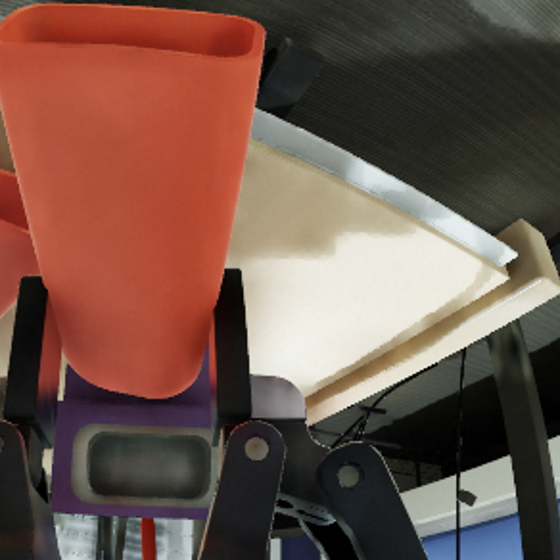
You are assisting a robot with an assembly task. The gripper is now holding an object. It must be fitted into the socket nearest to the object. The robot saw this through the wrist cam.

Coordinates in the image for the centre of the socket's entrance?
(148, 465)

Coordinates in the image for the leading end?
(134, 374)

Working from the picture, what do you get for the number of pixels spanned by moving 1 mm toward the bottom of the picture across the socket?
3.2

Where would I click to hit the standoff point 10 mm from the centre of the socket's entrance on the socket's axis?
(150, 464)

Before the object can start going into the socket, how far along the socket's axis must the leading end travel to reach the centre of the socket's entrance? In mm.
Unclear from nearly end-on: about 6 to 26 mm. A look from the side would settle it.

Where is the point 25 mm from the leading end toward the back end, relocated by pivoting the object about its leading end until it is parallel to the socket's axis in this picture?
(135, 354)

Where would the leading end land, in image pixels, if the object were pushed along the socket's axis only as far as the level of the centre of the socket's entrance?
(133, 385)

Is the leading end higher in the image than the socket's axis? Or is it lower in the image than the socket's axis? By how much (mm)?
Higher, 26 mm

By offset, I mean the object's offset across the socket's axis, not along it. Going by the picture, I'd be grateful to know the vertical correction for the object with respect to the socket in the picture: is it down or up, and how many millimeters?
Down, 26 mm

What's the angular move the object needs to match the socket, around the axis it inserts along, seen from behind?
12 degrees counterclockwise

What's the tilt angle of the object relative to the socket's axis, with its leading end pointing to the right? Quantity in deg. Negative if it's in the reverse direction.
1

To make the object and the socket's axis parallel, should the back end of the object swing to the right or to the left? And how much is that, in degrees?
Right, 1°

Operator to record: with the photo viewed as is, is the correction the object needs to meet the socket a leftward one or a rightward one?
Rightward

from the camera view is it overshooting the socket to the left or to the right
to the left

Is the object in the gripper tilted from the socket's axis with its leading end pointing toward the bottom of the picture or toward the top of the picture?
Down

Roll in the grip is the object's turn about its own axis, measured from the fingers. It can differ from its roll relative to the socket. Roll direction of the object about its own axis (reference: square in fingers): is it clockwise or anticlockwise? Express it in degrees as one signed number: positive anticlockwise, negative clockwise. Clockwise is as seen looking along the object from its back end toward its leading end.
-12

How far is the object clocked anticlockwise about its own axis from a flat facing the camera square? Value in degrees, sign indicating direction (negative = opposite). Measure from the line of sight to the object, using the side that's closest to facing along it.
-14

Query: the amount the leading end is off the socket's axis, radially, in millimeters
26 mm
